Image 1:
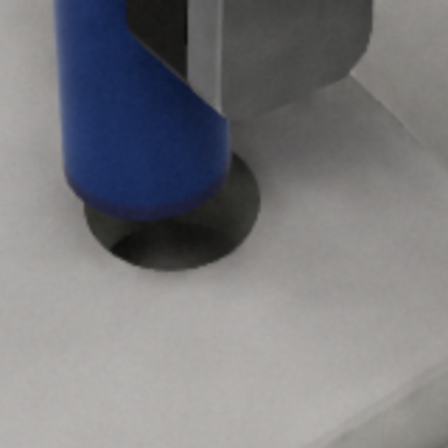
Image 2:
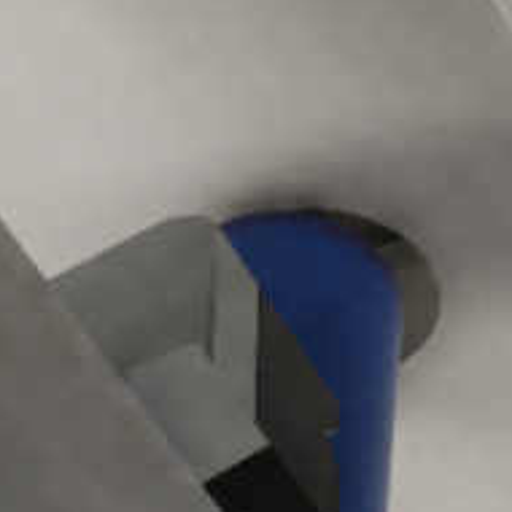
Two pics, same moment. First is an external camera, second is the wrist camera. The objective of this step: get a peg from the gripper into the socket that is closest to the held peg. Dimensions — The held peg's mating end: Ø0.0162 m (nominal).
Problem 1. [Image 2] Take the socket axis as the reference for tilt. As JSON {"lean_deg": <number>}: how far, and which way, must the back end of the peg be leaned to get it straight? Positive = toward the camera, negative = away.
{"lean_deg": -7}
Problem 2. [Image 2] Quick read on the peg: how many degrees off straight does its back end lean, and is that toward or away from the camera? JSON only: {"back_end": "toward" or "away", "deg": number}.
{"back_end": "toward", "deg": 7}
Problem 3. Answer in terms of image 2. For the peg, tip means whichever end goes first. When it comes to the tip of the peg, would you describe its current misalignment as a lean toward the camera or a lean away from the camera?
Away
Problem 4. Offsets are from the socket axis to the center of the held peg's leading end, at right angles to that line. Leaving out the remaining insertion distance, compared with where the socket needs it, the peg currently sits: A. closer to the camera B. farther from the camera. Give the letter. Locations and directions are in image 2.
A
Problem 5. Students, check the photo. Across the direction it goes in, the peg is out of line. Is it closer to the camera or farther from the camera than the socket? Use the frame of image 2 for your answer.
Closer
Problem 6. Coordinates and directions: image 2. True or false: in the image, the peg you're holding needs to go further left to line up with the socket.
False
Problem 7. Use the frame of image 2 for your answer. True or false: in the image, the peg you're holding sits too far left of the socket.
True
